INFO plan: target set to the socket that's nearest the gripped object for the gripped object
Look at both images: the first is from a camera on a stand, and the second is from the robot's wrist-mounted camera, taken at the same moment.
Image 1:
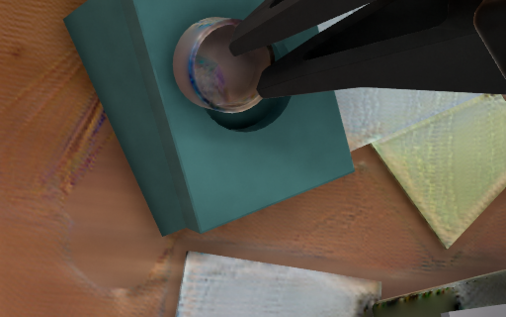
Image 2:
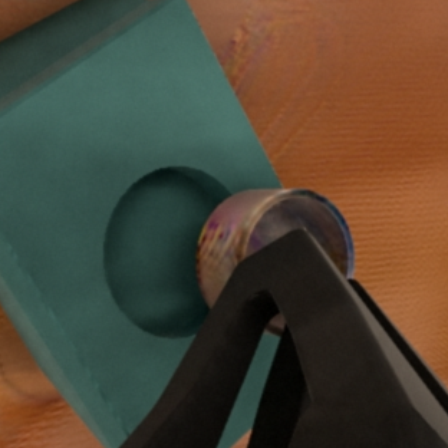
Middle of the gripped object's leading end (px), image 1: [215, 63]
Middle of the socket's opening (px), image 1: [246, 78]
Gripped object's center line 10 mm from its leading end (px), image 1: [229, 65]
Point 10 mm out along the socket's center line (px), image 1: [260, 81]
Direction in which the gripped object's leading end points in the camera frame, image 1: [-0.41, -0.13, 0.90]
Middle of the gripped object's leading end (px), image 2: [255, 260]
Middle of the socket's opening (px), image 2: [179, 252]
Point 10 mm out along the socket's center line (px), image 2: [209, 255]
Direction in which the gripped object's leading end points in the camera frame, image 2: [-0.53, -0.05, 0.85]
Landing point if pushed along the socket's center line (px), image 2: [238, 259]
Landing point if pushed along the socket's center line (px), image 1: [208, 61]
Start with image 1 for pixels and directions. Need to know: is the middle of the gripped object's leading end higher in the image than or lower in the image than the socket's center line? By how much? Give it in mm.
Higher, 3.0 mm
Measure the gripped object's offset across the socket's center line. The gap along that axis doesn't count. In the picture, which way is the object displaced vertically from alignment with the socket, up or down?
Up
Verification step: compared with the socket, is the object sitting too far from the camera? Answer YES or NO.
NO
